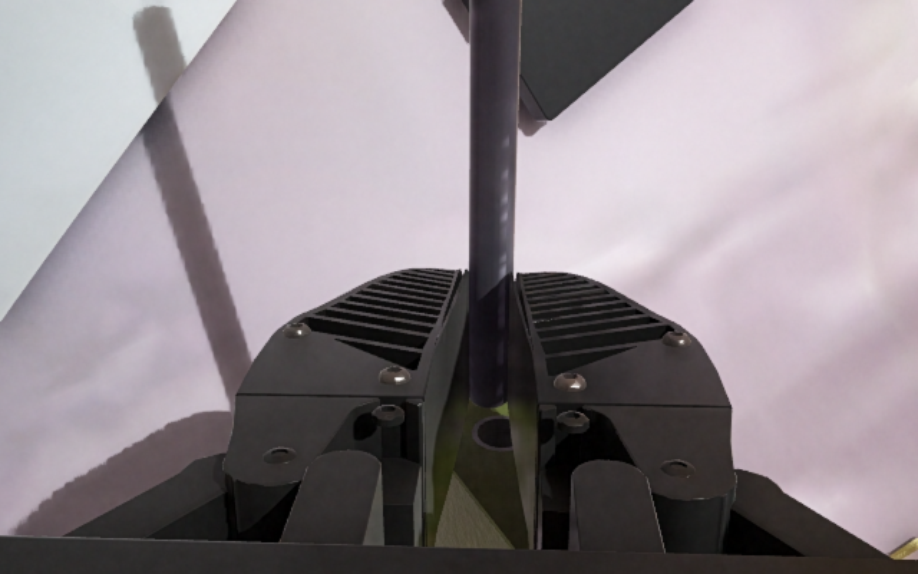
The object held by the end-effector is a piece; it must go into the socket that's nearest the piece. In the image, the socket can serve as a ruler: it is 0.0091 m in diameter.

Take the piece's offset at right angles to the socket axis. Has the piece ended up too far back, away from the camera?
Yes

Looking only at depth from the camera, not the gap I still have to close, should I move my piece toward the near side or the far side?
Toward the near side.

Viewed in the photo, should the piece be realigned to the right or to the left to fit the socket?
Right

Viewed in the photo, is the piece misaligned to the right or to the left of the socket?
Left

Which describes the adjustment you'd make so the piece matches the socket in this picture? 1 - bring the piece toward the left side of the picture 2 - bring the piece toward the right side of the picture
2
